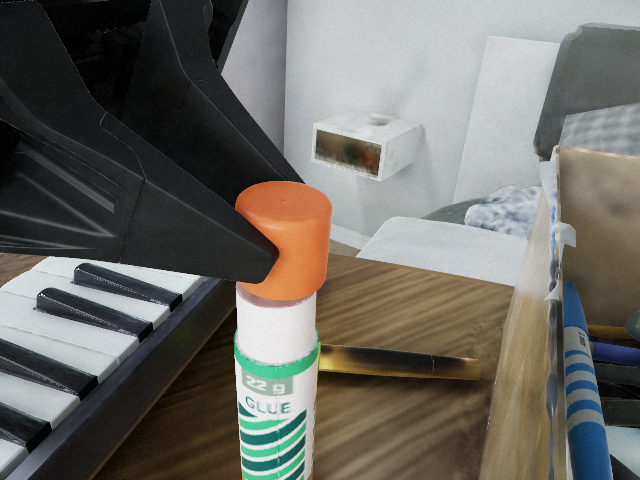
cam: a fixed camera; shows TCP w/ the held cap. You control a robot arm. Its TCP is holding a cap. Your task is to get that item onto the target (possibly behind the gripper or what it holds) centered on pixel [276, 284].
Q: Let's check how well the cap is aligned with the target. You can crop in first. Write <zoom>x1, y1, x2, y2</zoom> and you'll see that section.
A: <zoom>170, 160, 350, 340</zoom>
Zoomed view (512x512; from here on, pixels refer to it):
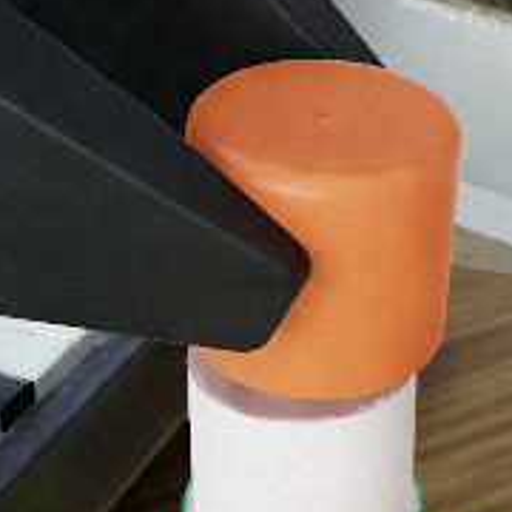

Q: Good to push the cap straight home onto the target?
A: No. Swing the cap's rear end 2° left and 2° to the far side, pivoting on its lower end. Move the cap 1.3 mm left and 2.1 mm to the near side. Then slide it straight on.
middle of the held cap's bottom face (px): [316, 319]
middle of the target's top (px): [302, 352]
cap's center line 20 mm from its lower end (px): [324, 144]
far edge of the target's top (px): [303, 291]
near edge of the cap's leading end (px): [316, 401]
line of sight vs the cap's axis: 54°
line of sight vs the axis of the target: 55°
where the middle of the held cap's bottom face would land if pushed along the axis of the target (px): [316, 340]
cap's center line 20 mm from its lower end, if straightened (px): [315, 140]
